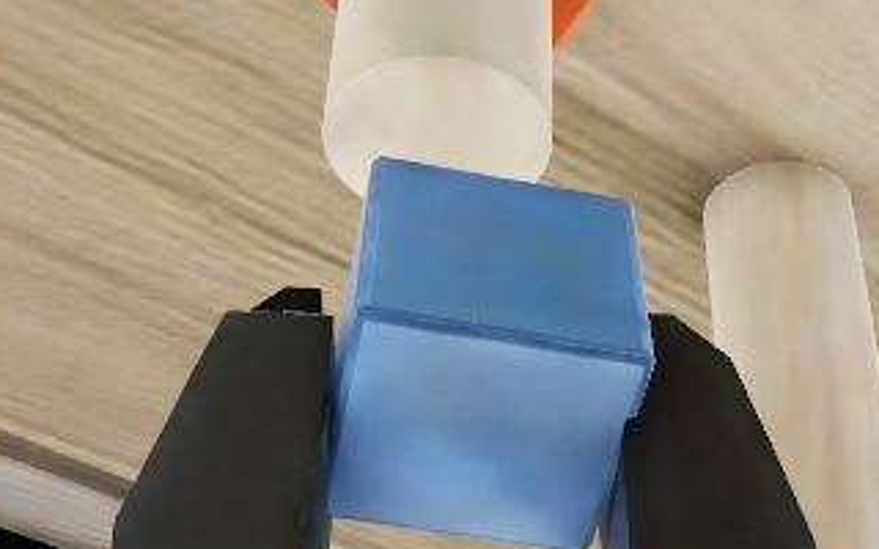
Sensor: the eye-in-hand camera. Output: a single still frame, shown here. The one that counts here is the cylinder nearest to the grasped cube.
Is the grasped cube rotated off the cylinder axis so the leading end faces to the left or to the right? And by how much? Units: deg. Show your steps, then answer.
Leading end at (480, 273)
20 mm back along its center line: (479, 385)
If it were straight, that would be at (477, 417)
The difference has a component of 0.2 px to the right
At about 9.43 px/mm, that's 0.2 / 9.43 = 0.0 mm
Its rear end leans asin(0.0 / 20) = 0° that way
=> 0 deg

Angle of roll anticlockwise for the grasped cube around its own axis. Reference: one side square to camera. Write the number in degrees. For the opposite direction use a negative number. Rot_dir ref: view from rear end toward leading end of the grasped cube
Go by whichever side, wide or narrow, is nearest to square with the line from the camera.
-11

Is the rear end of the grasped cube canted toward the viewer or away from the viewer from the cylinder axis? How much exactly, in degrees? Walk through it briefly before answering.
Leading end at (480, 273)
20 mm back along its center line: (479, 385)
If it were straight, that would be at (477, 417)
The difference has a component of 27.0 px toward the viewer
At about 5.37 px/mm, that's 27.0 / 5.37 = 5.0 mm
Its rear end leans asin(5.0 / 20) = 14° that way, so its leading end points away from the viewer
=> toward, 14 deg

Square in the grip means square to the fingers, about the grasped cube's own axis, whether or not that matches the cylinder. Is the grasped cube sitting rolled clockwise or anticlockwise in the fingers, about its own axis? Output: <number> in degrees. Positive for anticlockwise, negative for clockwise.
-9

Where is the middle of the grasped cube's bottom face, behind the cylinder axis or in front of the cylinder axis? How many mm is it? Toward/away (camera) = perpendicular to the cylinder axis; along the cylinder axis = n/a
in front, 0.7 mm

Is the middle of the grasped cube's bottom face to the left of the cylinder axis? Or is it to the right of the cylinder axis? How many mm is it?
right, 5.6 mm

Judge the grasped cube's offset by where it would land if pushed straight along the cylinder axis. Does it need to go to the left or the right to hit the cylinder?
left
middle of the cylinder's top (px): (437, 145)
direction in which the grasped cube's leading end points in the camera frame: [0.00, -0.58, 0.81]
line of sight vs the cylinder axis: 46 deg
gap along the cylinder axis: 21.2 mm
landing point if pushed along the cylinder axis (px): (482, 142)
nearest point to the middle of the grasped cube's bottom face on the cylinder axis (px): (431, 276)
